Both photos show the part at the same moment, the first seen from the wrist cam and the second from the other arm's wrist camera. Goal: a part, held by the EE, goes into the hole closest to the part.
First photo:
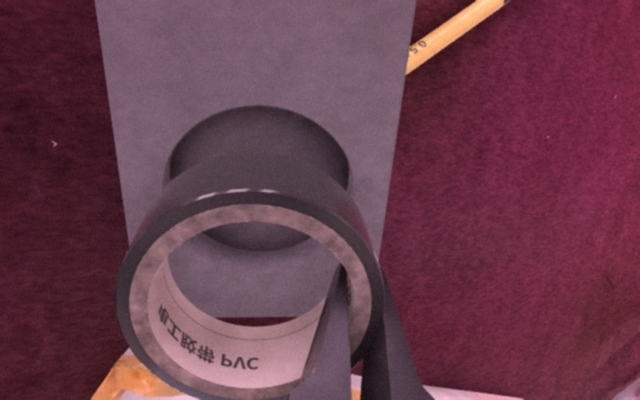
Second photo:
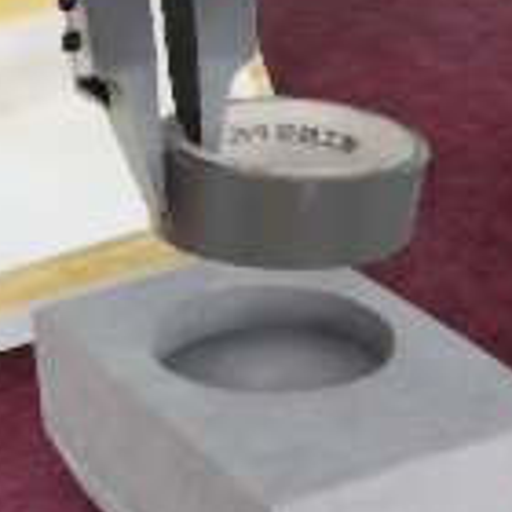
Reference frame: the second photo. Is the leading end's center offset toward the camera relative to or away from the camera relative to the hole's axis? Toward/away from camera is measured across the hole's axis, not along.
Away

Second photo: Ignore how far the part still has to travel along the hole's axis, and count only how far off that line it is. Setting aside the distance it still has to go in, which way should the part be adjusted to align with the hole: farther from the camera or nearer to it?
Nearer

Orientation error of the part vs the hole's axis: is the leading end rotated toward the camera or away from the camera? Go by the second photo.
Away

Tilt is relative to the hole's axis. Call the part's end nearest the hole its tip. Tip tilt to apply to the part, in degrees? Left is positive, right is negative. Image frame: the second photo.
-2°

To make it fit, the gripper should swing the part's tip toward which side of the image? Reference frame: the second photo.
Right

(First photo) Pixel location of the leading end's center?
(256, 257)

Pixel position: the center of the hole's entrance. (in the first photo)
(260, 197)

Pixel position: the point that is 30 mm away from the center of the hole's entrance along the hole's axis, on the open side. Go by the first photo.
(257, 254)

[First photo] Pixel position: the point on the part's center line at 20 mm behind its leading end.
(253, 307)

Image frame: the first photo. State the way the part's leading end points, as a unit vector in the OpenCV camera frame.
[-0.08, -0.43, 0.90]

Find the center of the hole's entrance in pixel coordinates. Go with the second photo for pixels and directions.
(271, 334)

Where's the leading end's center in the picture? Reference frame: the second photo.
(279, 218)

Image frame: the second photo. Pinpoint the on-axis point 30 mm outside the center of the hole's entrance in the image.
(279, 221)

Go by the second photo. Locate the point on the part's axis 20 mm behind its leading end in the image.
(290, 139)

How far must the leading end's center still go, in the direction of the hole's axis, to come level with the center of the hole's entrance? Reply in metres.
0.0306 m

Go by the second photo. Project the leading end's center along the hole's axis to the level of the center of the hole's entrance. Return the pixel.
(271, 332)

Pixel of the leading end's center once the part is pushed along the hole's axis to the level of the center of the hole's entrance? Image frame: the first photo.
(259, 199)

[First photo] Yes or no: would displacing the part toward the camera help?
Yes

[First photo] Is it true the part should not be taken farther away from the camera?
Yes
